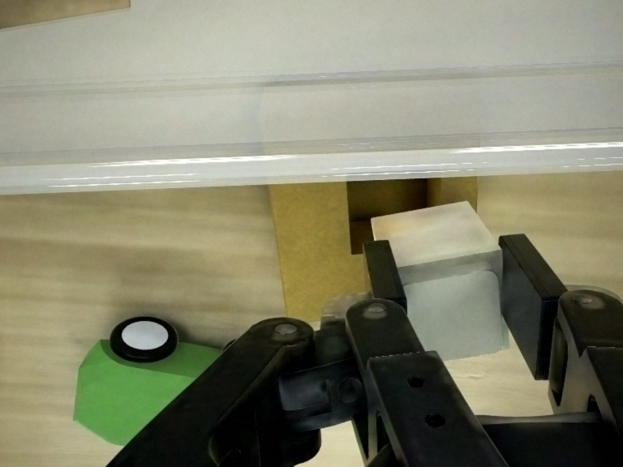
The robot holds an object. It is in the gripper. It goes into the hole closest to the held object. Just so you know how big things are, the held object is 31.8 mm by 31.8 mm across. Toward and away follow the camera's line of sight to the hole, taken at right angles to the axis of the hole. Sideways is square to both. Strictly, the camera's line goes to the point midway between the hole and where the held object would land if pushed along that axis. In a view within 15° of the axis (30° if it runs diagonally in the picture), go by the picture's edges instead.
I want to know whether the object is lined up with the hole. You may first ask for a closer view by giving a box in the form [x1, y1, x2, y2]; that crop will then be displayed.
[270, 100, 540, 370]
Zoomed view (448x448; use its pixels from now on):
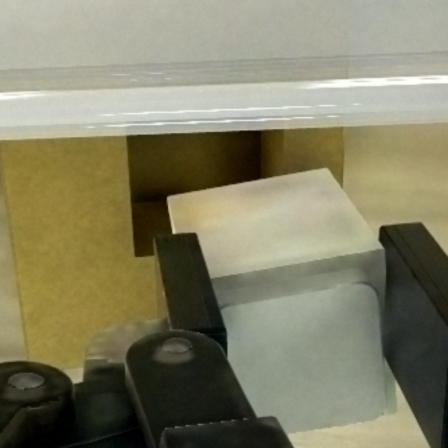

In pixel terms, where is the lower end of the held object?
(256, 253)

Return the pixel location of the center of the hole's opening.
(206, 185)

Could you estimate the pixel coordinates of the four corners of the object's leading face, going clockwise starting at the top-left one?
(166, 195), (327, 166), (341, 308), (189, 334)

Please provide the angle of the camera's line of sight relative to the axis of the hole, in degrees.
28.0°

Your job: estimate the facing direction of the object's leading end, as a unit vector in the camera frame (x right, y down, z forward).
[0.01, -0.39, 0.92]

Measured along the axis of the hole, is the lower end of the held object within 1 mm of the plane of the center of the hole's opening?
No

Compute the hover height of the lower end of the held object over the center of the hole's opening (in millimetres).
18.1 mm

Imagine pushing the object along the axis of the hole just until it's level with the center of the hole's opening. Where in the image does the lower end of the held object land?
(241, 211)

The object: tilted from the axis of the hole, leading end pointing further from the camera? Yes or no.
Yes

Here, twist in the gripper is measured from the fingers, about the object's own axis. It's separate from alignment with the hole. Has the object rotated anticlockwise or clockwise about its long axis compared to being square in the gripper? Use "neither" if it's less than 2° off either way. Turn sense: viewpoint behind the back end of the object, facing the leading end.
Anticlockwise

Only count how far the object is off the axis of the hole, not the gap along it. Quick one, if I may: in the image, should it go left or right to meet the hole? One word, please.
left

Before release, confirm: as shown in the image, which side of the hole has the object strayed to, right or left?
Right

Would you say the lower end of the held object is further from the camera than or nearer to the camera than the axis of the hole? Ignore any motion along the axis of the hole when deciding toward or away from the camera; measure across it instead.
Further

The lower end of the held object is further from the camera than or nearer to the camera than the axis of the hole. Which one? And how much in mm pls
Further, 8.7 mm

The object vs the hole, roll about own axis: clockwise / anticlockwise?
Anticlockwise
